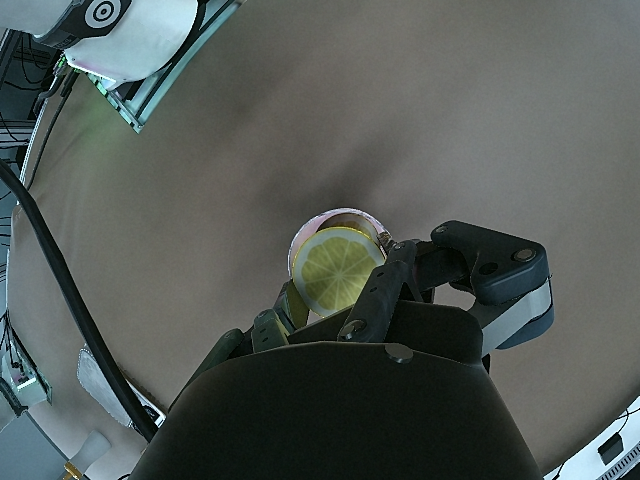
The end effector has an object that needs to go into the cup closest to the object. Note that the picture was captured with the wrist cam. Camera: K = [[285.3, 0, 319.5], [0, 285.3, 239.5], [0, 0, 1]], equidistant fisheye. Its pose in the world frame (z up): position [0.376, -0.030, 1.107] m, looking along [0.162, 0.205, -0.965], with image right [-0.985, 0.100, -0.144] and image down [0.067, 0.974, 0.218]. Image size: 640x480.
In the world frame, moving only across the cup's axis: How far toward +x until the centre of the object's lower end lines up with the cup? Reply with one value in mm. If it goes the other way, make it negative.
-0.7

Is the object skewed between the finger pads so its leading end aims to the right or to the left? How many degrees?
Unclear from this view: somewhere between 19° left and 19° right. I'd look again from closer, or from another side.

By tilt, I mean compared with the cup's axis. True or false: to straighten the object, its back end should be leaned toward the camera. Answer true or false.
false

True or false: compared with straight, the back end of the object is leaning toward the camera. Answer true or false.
true

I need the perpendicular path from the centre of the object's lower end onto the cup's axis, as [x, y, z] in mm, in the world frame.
[-0.7, 0.3, 0.0]

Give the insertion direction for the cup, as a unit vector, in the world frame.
[0.00, 0.00, -1.00]

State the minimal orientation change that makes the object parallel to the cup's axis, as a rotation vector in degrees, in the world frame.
[-8, -1, 0]

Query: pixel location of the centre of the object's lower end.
(339, 274)

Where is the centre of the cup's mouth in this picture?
(342, 266)

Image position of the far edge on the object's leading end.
(329, 317)

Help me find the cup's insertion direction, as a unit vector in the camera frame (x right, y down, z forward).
[0.14, -0.22, 0.97]

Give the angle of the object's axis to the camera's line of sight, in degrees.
13°

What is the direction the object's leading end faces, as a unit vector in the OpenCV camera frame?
[0.17, -0.09, 0.98]

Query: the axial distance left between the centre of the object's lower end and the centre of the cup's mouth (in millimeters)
16.5 mm

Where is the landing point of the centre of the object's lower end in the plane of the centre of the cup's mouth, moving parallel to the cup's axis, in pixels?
(341, 266)
